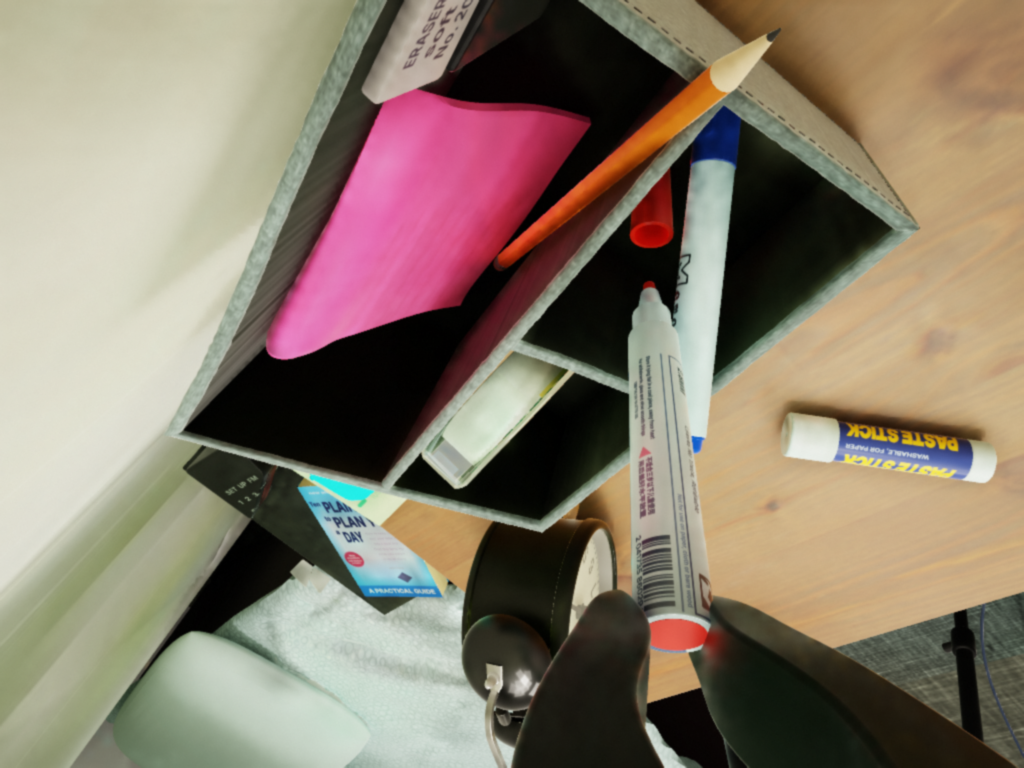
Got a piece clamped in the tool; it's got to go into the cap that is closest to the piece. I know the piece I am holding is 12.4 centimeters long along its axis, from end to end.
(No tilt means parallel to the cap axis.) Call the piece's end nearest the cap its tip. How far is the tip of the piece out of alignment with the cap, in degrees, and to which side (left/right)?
3 degrees, left
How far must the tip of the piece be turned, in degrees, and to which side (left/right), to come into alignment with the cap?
3 degrees, right
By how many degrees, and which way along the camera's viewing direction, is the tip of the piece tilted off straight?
22° away from the camera
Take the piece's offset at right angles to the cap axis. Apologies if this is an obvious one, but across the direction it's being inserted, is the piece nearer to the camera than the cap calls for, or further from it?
nearer
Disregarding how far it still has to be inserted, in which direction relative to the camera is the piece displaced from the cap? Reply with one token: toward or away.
toward
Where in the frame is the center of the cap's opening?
(651, 235)
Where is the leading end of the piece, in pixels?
(649, 284)
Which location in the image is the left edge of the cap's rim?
(634, 235)
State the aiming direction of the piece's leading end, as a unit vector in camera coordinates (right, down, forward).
[0.11, -0.68, 0.72]
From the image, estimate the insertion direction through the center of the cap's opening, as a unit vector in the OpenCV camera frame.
[0.10, -0.91, 0.41]
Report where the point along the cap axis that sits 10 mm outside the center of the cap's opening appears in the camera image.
(651, 258)
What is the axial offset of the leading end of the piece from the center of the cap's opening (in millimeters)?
23.0 mm
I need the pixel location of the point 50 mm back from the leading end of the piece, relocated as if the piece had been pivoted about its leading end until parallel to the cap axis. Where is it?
(646, 422)
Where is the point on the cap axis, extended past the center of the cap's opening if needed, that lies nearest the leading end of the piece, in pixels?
(650, 290)
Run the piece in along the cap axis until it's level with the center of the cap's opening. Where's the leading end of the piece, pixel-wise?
(649, 229)
